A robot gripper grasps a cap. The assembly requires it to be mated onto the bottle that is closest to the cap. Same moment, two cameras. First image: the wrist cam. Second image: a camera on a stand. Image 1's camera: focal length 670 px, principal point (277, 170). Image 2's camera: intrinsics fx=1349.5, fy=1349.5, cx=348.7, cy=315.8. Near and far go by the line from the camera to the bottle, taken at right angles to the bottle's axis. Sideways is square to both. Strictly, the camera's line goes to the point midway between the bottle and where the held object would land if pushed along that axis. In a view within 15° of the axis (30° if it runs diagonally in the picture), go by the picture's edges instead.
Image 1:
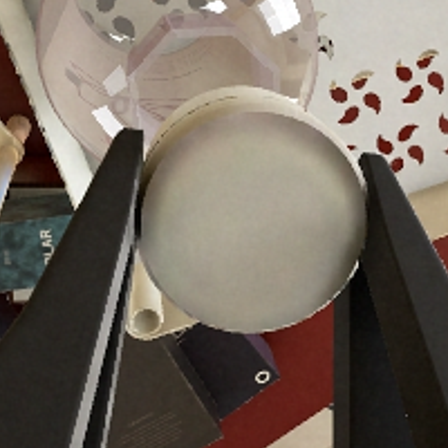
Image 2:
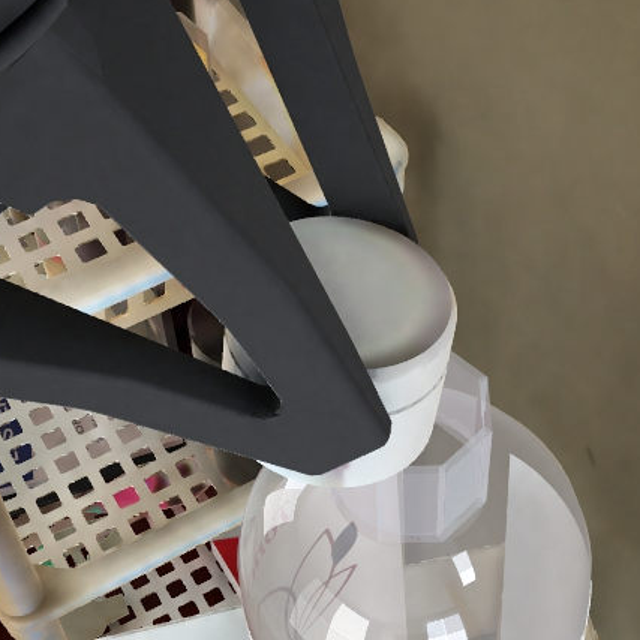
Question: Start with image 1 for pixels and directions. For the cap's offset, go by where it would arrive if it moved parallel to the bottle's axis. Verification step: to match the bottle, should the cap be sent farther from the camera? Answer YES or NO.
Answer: NO
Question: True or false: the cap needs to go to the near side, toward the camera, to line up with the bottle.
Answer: True
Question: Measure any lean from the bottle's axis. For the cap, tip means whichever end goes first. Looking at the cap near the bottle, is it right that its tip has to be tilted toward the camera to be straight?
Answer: Yes
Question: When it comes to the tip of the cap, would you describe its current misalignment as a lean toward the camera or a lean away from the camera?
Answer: Away
